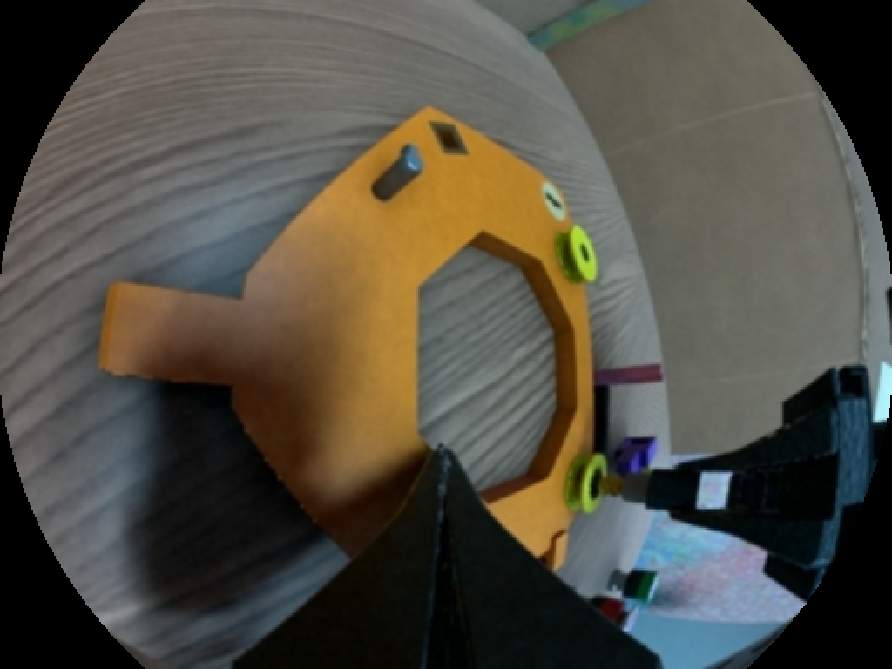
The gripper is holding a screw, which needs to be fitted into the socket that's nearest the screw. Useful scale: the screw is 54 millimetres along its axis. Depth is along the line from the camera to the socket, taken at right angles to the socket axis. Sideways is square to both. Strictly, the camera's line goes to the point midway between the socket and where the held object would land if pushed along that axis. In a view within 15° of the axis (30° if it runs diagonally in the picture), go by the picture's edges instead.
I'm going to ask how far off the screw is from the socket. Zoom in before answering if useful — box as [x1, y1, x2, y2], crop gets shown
[570, 370, 750, 550]
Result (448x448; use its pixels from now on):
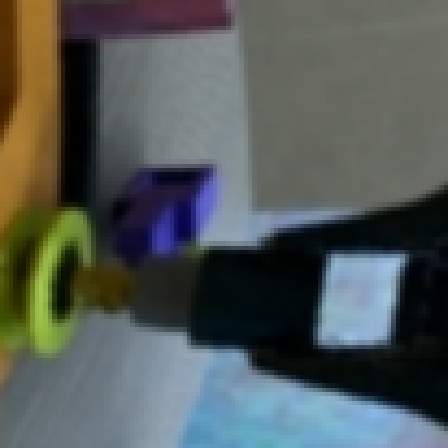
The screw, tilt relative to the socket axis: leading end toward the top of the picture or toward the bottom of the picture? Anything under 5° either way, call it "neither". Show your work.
Leading end at x=77, y=282
50 mm back along its center line: x=306, y=301
If it were straight, that would be at x=306, y=296
The difference has a component of 4.7 px toward the bottom of the picture
At about 5.2 px/mm, that's 4.7 / 5.2 = 0.9 mm
Its rear end leans asin(0.9 / 50) = 1° that way, so its leading end points toward the top of the picture
So: neither
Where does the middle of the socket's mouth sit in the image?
x=67, y=282
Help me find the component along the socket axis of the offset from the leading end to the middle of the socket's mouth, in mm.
4.6 mm
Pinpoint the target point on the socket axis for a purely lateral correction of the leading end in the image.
x=85, y=284
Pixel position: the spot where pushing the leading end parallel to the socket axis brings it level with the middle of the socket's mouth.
x=58, y=280
